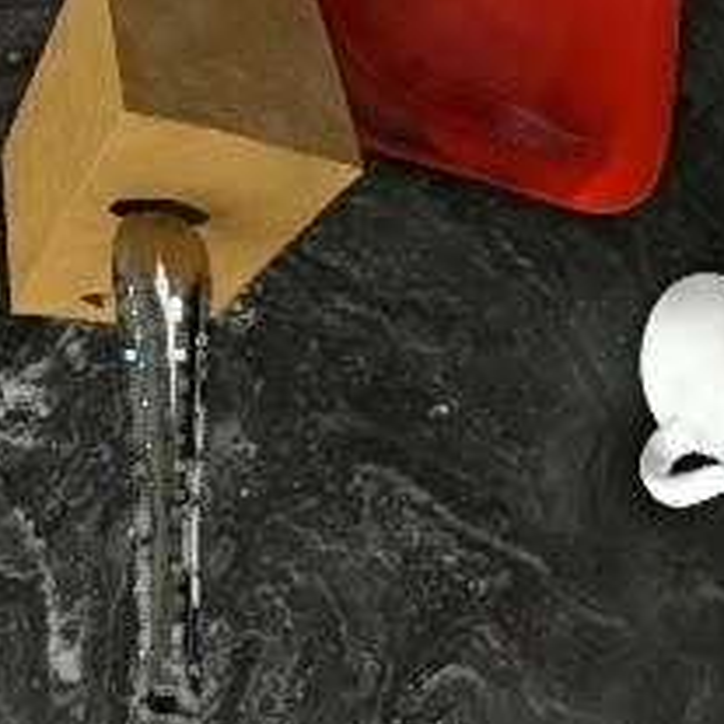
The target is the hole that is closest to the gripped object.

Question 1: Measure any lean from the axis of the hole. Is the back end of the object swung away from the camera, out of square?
No

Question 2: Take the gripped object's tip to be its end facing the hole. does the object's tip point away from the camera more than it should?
yes
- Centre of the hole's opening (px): [159, 213]
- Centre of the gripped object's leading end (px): [159, 215]
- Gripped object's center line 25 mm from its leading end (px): [163, 298]
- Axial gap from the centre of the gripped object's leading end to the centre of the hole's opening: 0.8 mm
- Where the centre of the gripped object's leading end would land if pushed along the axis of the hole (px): [159, 213]
